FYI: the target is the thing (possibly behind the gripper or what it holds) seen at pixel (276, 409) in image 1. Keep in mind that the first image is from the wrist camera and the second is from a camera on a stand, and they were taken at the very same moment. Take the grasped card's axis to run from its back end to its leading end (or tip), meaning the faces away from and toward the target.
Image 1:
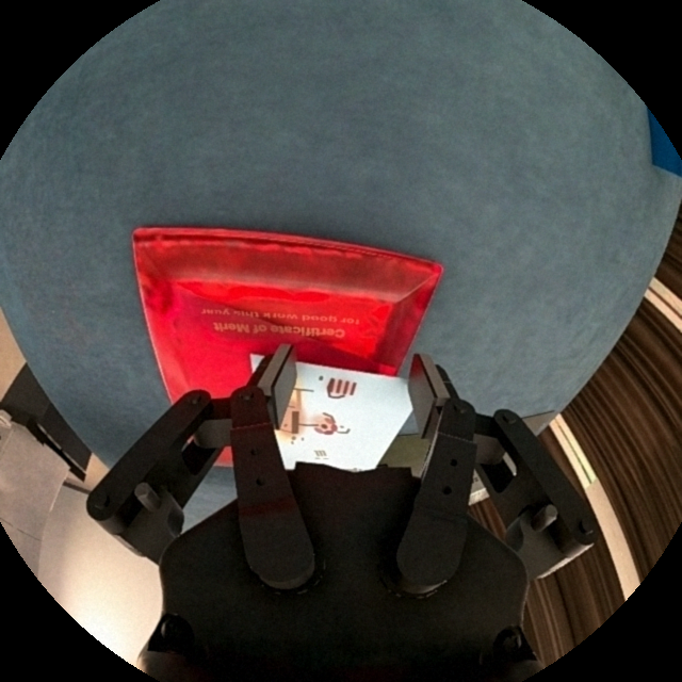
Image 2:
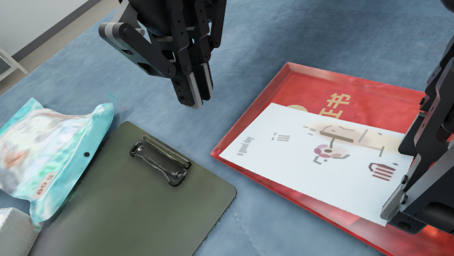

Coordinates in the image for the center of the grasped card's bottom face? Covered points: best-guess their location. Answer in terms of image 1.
(329, 422)
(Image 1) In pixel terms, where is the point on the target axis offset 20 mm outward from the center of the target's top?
(276, 434)
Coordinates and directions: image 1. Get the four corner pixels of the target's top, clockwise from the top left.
(158, 270), (414, 294), (337, 466), (210, 462)
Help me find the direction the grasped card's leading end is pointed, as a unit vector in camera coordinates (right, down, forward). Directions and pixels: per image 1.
[0.07, -0.66, 0.75]
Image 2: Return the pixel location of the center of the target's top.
(343, 133)
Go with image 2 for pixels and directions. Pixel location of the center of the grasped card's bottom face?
(332, 155)
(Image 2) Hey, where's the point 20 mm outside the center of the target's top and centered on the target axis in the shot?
(343, 120)
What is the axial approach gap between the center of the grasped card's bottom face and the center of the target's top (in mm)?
14.6
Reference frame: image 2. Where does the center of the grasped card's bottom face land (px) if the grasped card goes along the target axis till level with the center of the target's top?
(333, 164)
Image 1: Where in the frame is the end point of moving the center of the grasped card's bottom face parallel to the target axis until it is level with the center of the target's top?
(327, 404)
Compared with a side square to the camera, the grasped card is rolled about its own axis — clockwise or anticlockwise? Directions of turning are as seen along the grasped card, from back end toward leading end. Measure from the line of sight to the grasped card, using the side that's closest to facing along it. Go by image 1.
Clockwise
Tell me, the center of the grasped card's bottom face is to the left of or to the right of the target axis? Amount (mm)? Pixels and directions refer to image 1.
34.5 mm right
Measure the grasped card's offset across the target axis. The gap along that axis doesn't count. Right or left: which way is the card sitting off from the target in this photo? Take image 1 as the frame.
right
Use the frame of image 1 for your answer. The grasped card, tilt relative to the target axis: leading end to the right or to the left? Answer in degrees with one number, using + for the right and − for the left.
12
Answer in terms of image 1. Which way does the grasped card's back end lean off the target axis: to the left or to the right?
Left
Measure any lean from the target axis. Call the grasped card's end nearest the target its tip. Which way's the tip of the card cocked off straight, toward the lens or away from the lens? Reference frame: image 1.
Toward
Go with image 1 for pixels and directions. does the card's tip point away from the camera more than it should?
no
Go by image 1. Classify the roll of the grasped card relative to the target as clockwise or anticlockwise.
Anticlockwise
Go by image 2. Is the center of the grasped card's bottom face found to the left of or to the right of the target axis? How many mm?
10.4 mm left
